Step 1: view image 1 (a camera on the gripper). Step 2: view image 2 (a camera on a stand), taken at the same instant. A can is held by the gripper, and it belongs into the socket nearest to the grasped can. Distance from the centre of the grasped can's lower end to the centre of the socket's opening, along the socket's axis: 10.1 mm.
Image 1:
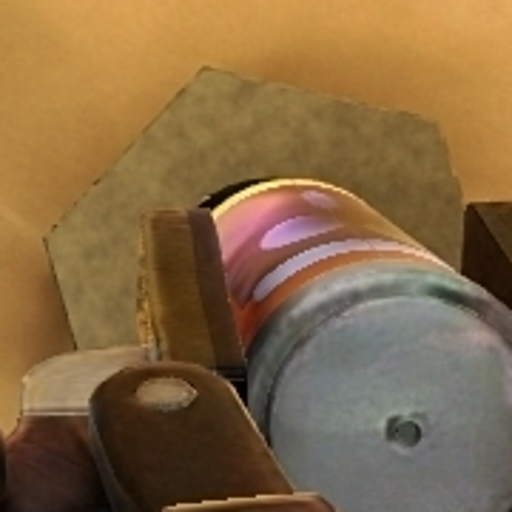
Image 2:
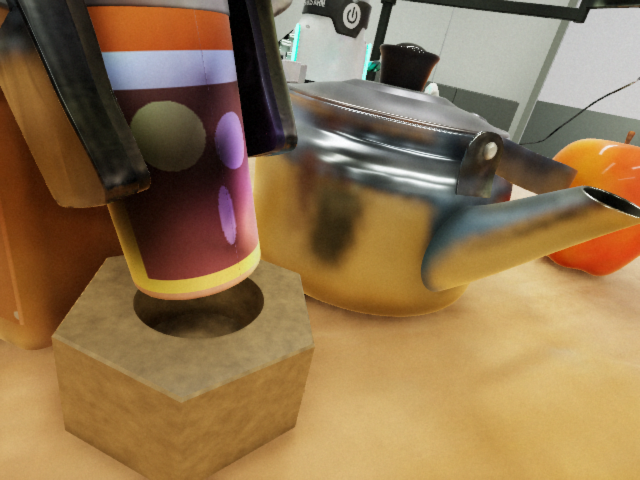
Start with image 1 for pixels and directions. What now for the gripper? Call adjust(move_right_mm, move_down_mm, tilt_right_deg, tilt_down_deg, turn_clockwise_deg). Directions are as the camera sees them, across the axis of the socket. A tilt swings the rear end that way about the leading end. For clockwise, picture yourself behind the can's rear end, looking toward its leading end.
adjust(-2.5, 1.6, -8, -9, 0)
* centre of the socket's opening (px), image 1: (272, 295)
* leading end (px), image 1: (292, 288)
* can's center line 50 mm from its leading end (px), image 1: (371, 416)
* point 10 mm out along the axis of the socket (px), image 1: (271, 301)
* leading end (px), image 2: (200, 268)
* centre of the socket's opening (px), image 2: (202, 297)
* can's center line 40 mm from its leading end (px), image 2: (162, 78)
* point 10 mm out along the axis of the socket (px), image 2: (204, 262)
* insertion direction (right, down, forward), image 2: [-0.19, 0.89, 0.42]
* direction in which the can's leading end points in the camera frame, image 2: [0.03, 0.89, 0.45]
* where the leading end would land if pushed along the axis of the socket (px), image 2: (197, 304)
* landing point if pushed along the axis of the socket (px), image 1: (292, 282)
